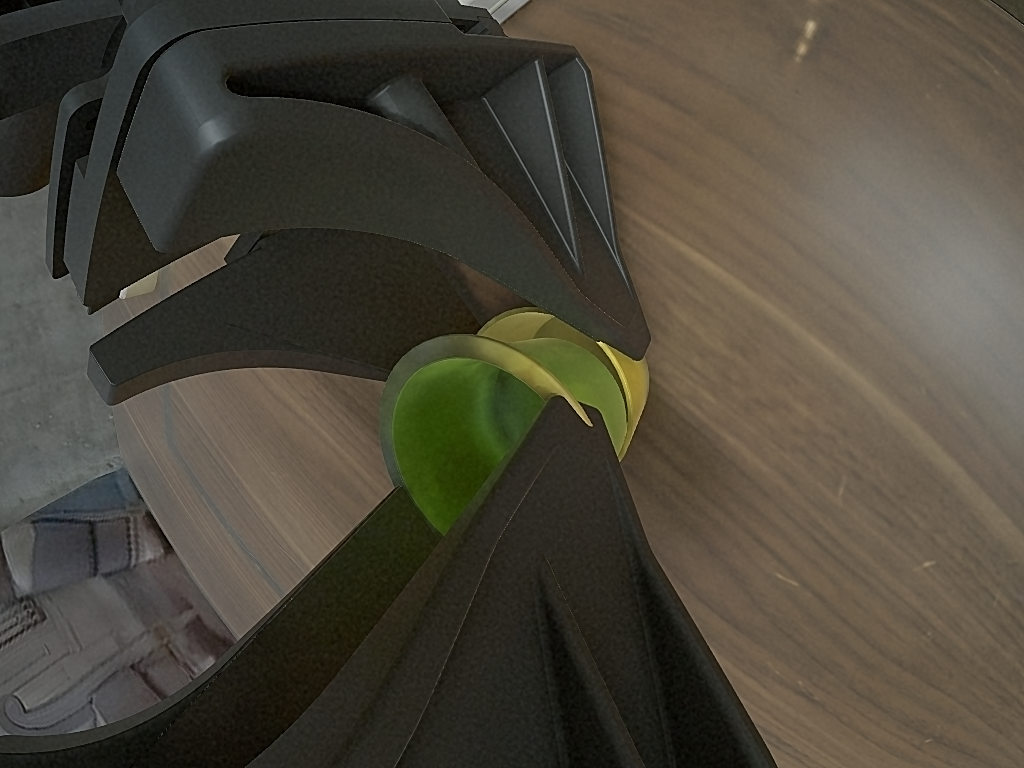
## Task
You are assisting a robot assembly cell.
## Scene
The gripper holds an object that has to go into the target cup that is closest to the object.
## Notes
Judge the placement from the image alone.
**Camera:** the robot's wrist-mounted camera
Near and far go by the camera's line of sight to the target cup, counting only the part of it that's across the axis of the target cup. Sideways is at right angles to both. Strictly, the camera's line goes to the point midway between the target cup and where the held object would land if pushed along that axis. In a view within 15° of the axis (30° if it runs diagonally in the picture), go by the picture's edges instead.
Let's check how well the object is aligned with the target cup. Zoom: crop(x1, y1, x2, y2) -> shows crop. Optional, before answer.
crop(360, 190, 750, 580)
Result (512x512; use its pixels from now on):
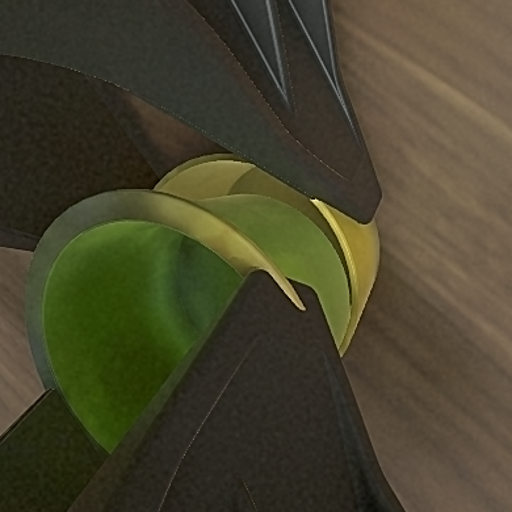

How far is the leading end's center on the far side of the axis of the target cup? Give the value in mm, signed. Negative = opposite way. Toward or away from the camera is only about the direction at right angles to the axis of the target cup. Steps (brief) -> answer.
Leading end at [257, 289], target cup at [235, 282]
Gap along the axis ≈ 0.7 mm
Pushed straight in, it lands at [258, 288]
Its miss has a component of 15.1 px to the near side
Scale that way ≈ 4.11 px/mm
Offset = 15.1 / 4.11 = 3.7 mm
Answer: -3.7
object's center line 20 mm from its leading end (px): [204, 330]
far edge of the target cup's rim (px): [162, 333]
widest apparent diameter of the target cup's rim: 243 px
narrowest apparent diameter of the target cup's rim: 196 px
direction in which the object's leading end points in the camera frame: [0.52, -0.31, 0.80]
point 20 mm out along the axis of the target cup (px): [180, 318]
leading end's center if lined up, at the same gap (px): [234, 283]
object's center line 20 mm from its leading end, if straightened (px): [203, 328]
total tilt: 1°
